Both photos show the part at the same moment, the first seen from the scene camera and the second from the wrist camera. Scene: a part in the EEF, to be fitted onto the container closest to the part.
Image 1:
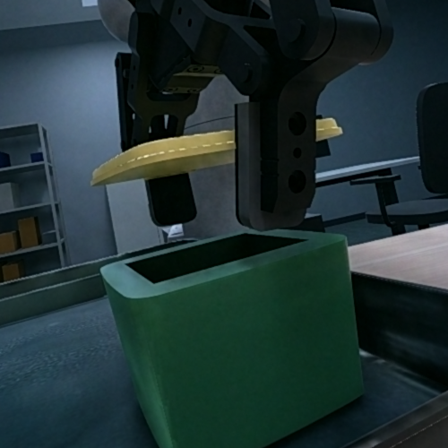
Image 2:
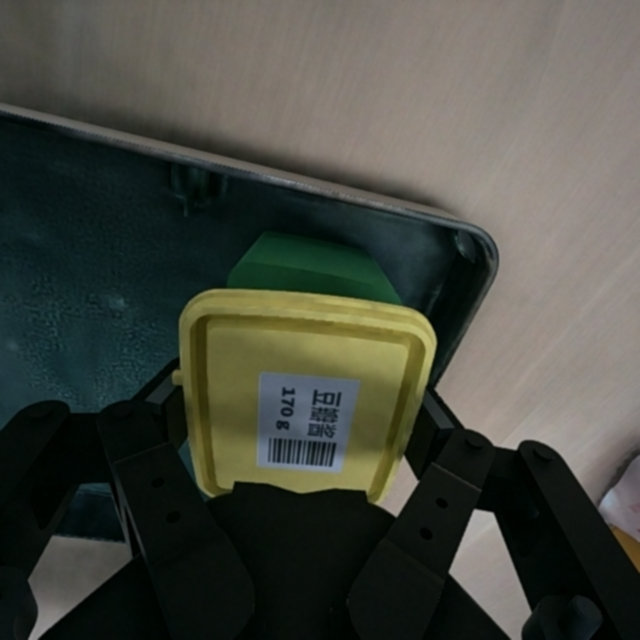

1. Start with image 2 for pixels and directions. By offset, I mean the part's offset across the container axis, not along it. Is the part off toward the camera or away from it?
toward
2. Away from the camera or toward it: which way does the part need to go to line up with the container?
away
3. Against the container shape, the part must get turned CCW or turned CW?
CW
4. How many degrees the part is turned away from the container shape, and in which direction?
8° counterclockwise
